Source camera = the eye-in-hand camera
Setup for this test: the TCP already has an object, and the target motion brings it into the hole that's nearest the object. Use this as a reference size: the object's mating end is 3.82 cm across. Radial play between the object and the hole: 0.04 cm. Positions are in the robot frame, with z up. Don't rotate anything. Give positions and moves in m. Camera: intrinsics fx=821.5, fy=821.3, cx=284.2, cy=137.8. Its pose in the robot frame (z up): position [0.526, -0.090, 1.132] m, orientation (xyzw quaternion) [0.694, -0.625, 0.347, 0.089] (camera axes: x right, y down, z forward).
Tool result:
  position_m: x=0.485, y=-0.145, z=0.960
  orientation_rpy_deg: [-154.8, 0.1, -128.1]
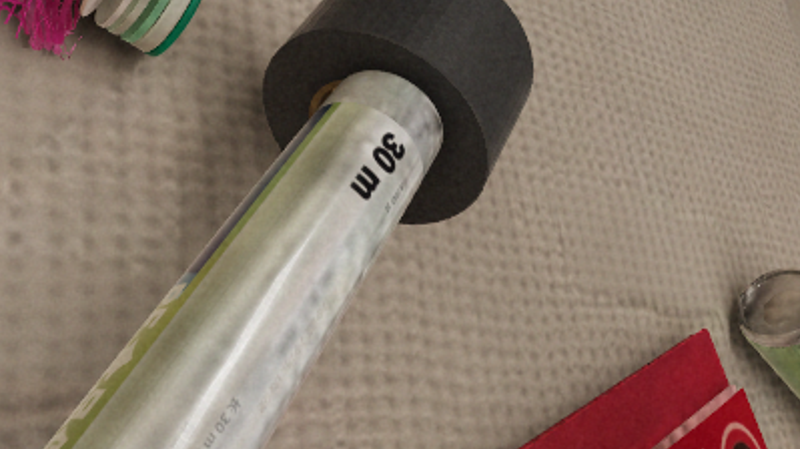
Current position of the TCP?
x=0.485, y=-0.145, z=0.960

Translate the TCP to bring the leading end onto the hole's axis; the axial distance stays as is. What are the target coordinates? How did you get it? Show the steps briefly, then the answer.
Now at x=0.485, y=-0.145, z=0.960
Move by x=-0.002, y=-0.002, z=-0.013
x: 0.485 - 0.002 = 0.483
y: -0.145 - 0.002 = -0.147
z: 0.960 - 0.013 = 0.947
Answer: x=0.483, y=-0.147, z=0.947
